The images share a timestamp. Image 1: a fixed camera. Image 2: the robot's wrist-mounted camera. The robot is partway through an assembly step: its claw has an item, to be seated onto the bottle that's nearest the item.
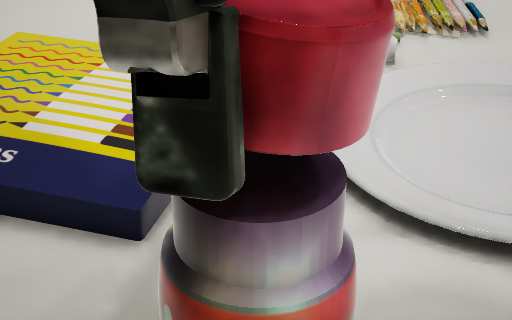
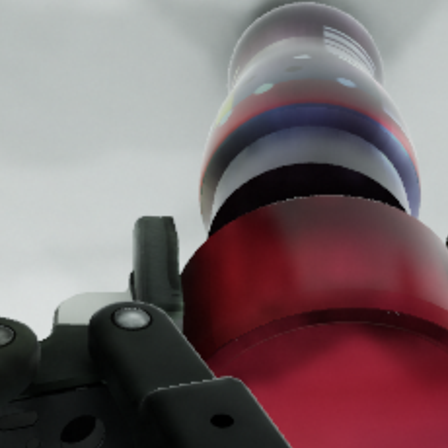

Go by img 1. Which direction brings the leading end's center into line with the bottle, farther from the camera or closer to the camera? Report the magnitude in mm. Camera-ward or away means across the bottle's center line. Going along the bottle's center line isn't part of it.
Closer, 0.1 mm
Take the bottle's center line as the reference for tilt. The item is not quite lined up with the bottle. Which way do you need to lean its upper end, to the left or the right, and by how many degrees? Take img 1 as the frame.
To the left, 8°
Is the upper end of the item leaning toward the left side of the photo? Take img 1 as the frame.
No
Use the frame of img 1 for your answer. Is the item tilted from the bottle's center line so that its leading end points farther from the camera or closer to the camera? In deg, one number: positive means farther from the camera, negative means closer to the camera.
-2
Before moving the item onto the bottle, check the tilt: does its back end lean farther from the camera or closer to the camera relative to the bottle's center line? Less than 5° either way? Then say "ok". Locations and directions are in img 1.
ok
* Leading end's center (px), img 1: (259, 101)
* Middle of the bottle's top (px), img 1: (259, 171)
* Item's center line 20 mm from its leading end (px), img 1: (273, 16)
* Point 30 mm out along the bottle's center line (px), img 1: (260, 53)
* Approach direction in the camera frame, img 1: [-0.01, 0.87, 0.50]
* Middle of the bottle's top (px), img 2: (310, 258)
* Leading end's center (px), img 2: (313, 310)
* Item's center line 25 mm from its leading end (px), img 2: (331, 416)
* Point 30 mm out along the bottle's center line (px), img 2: (315, 349)
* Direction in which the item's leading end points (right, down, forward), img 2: [0.04, -0.54, 0.84]
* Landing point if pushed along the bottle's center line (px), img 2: (310, 257)
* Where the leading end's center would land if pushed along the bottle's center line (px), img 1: (258, 171)
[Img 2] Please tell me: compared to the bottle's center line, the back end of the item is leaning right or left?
Right
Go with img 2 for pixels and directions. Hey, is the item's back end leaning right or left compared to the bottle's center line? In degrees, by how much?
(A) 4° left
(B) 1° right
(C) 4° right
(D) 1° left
C
